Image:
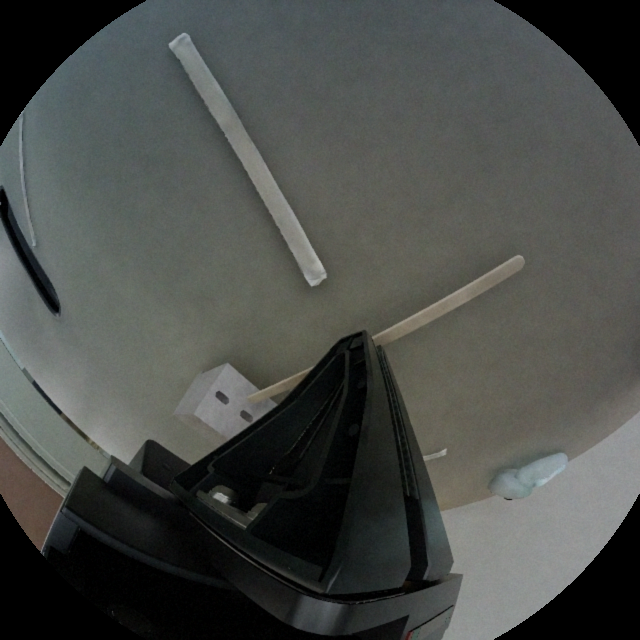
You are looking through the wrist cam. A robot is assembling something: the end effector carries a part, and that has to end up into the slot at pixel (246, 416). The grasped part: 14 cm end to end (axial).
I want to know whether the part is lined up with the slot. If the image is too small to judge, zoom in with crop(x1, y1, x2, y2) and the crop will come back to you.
crop(190, 340, 290, 440)
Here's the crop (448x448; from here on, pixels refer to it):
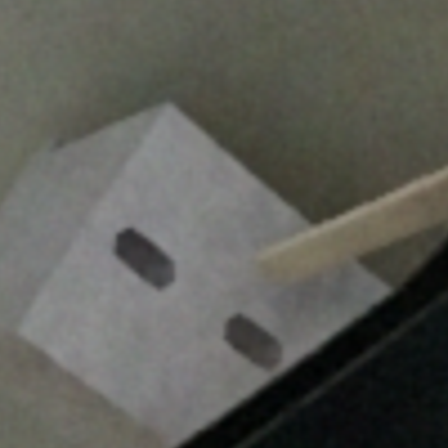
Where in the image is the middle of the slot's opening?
(253, 342)
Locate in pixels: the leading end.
(263, 273)
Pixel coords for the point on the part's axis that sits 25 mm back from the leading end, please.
(401, 213)
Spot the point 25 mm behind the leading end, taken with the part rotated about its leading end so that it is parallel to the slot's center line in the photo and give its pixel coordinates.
(382, 256)
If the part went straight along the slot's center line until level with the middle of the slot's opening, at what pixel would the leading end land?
(246, 275)
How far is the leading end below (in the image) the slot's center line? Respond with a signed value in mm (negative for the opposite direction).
-8.4
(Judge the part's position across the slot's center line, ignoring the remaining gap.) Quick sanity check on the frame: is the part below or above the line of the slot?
Above
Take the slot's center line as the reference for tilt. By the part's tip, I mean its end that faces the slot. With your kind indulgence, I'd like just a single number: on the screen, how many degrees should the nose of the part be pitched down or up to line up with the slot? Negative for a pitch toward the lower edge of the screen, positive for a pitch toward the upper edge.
+10°
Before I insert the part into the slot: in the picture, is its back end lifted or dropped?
Lifted
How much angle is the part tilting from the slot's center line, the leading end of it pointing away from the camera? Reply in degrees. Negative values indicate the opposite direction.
-9
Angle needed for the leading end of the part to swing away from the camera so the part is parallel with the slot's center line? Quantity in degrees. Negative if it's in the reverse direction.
9
